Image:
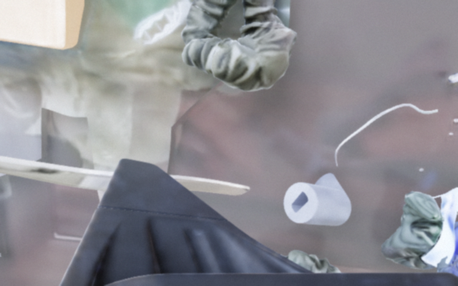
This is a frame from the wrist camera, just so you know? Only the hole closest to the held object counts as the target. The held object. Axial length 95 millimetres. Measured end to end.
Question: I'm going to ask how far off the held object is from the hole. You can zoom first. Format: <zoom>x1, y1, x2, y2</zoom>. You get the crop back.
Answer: <zoom>160, 86, 360, 286</zoom>
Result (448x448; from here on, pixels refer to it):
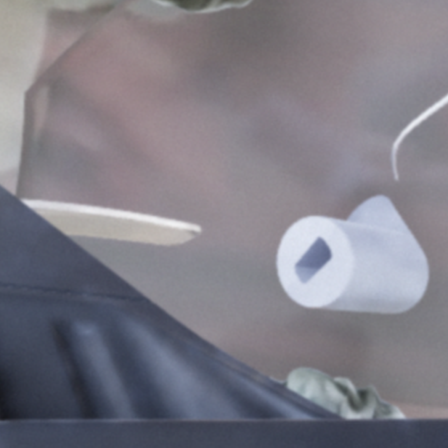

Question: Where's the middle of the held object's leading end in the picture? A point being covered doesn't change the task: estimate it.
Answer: x=193, y=235

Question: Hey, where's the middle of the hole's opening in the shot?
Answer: x=312, y=261

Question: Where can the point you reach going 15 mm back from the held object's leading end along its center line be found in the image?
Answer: x=125, y=228

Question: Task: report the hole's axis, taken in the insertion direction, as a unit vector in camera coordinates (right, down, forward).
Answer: [0.74, 0.20, 0.64]

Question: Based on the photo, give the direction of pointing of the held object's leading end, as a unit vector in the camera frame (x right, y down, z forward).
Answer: [0.74, 0.18, 0.65]

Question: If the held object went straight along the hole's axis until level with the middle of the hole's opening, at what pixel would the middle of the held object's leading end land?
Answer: x=283, y=249

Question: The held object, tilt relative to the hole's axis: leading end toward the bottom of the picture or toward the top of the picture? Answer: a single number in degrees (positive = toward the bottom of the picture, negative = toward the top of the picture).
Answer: -1

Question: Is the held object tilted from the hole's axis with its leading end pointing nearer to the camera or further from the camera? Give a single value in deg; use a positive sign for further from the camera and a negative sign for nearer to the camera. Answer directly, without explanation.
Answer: 0

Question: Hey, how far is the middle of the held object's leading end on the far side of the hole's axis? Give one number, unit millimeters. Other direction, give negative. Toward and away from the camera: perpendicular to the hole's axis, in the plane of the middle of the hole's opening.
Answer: 7.1

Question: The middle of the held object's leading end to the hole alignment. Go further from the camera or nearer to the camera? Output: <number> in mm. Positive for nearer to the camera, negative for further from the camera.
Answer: 7.1
